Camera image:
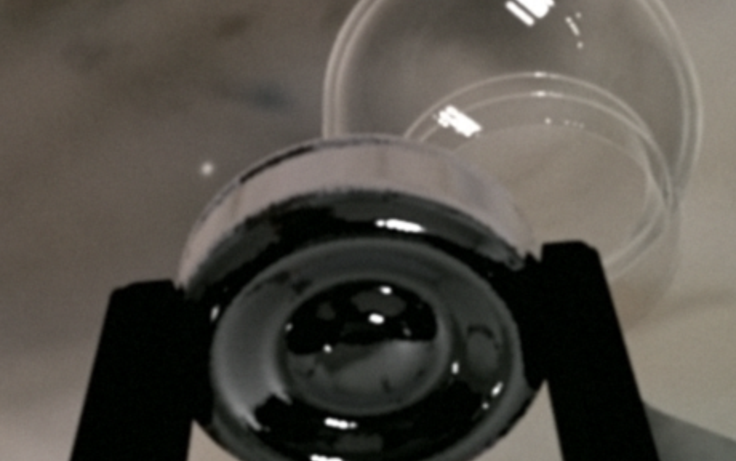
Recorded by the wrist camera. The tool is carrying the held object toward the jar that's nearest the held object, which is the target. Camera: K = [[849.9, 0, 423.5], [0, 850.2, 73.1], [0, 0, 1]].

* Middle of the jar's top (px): (534, 249)
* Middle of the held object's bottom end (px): (363, 291)
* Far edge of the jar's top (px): (534, 368)
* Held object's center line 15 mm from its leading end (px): (365, 365)
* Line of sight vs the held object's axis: 38°
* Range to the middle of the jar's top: 13.8 cm
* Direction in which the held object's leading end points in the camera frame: [-0.08, -0.41, 0.91]
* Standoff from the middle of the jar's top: 10 mm
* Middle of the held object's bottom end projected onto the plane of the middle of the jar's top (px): (368, 250)
